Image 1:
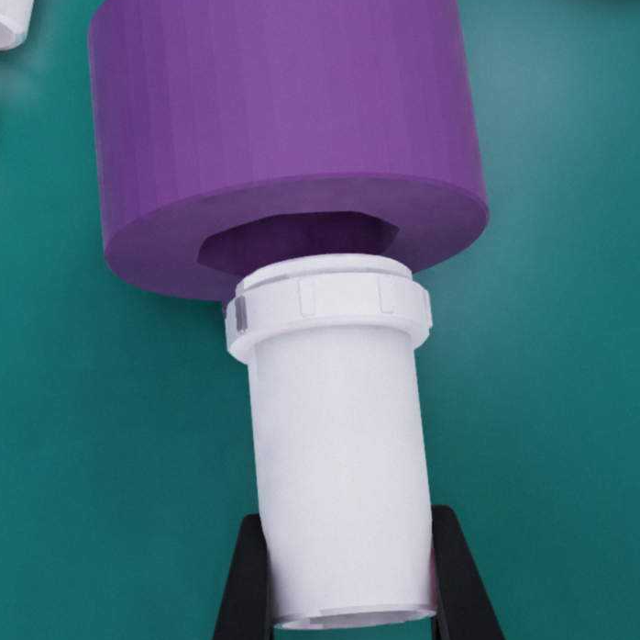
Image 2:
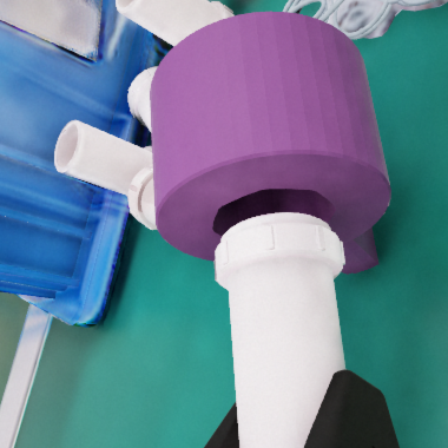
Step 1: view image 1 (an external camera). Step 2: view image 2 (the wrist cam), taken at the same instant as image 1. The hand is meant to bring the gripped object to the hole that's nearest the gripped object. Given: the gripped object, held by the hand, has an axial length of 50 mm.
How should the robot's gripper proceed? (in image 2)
Shift the gripped object 5 mm away from the viewer. Then slide it straight in.
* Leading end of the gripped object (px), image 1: x=323, y=279
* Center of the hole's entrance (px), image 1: x=297, y=245
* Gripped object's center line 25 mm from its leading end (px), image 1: x=338, y=443
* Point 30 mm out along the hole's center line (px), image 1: x=319, y=436
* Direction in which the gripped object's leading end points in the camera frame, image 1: [-0.07, -0.95, 0.31]
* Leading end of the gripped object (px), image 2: x=275, y=236
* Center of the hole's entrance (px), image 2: x=273, y=219
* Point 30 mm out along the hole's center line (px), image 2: x=287, y=333
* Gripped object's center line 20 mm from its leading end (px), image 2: x=283, y=315
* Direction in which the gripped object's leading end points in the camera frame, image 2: [-0.08, -0.95, 0.31]
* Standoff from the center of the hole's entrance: 7 mm
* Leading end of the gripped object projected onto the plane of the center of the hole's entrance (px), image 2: x=272, y=210
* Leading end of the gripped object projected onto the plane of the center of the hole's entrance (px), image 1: x=318, y=235
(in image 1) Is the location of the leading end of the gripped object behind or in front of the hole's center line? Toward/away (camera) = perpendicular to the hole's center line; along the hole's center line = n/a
In front
